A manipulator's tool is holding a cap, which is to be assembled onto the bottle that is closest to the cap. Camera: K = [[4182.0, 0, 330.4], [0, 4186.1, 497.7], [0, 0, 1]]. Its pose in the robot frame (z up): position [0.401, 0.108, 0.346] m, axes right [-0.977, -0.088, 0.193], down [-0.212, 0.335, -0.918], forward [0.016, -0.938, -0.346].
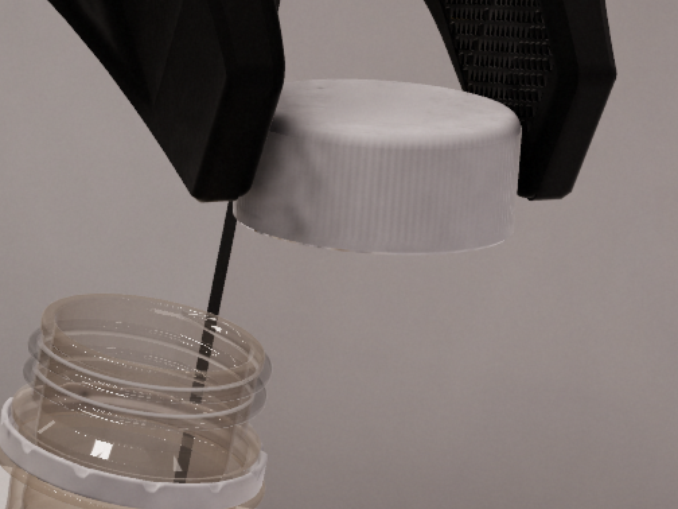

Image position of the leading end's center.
(373, 222)

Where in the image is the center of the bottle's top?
(155, 332)

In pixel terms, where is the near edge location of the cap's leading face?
(368, 254)

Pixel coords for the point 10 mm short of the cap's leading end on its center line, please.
(379, 130)

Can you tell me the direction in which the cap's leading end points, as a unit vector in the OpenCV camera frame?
[-0.06, 0.96, 0.29]

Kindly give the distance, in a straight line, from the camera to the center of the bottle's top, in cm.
45.7 cm

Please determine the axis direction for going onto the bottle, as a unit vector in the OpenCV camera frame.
[-0.19, 0.92, 0.35]

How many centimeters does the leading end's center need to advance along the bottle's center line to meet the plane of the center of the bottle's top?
1.80 cm

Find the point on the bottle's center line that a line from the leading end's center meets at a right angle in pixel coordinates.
(185, 176)

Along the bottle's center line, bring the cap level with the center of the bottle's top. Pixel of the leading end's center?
(340, 378)

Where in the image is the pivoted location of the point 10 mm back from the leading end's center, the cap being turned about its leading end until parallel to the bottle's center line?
(391, 133)

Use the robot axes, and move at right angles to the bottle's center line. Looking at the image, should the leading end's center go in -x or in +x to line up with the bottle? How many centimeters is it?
+x, 2.08 cm

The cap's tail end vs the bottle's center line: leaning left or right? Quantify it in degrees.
left, 8 degrees

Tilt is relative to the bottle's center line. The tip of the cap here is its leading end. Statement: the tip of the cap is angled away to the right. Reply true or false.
true

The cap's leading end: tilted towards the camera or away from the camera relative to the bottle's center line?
towards

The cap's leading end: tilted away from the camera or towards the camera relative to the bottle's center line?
towards

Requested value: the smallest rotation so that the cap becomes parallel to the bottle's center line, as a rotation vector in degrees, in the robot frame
[-3, -8, 0]

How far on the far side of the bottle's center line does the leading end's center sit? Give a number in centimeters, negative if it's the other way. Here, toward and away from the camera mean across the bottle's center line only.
-0.30

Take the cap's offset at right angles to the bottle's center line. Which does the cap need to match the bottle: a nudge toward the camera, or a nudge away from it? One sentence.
It needs a nudge away from the camera.

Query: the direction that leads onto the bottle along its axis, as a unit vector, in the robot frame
[0.00, 0.00, -1.00]
